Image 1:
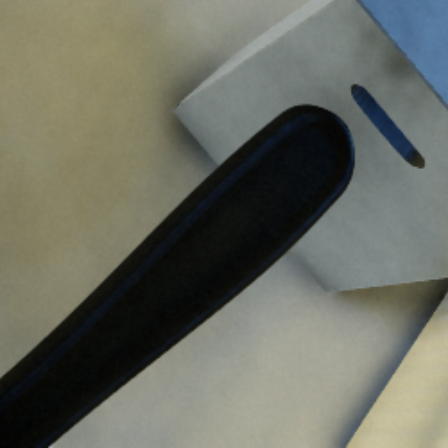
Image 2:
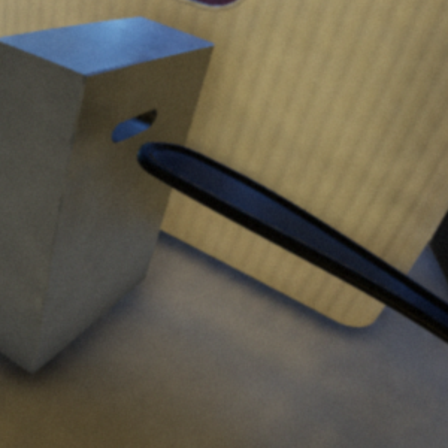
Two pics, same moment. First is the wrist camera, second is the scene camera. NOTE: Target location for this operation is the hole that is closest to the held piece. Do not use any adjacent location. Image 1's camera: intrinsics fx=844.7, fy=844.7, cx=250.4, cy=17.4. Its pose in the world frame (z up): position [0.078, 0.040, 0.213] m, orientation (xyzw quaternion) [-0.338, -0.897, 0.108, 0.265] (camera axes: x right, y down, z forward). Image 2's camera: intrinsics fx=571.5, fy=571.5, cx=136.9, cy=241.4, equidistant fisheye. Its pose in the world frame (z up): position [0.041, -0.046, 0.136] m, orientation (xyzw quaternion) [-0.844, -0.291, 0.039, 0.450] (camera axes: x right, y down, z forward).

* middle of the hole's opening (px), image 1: (386, 127)
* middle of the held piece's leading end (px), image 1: (342, 124)
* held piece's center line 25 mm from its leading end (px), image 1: (255, 203)
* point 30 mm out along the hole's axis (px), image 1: (296, 229)
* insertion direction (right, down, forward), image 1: [0.63, -0.55, 0.55]
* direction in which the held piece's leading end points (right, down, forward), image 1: [0.68, -0.51, 0.52]
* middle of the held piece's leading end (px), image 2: (144, 147)
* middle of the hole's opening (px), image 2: (135, 126)
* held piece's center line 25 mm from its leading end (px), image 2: (231, 196)
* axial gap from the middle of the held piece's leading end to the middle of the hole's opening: 7.1 mm
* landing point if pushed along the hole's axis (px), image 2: (119, 135)
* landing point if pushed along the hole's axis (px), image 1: (362, 102)

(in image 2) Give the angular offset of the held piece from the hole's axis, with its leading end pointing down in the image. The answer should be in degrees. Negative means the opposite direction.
-3

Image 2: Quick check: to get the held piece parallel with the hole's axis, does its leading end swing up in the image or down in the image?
down

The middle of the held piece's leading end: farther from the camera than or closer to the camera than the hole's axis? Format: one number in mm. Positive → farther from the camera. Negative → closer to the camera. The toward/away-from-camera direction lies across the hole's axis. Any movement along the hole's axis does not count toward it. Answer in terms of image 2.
-5.7

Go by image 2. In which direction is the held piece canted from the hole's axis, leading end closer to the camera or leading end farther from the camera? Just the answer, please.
farther

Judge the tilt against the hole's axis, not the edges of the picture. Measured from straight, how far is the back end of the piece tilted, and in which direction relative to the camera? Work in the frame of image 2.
2°, toward the camera
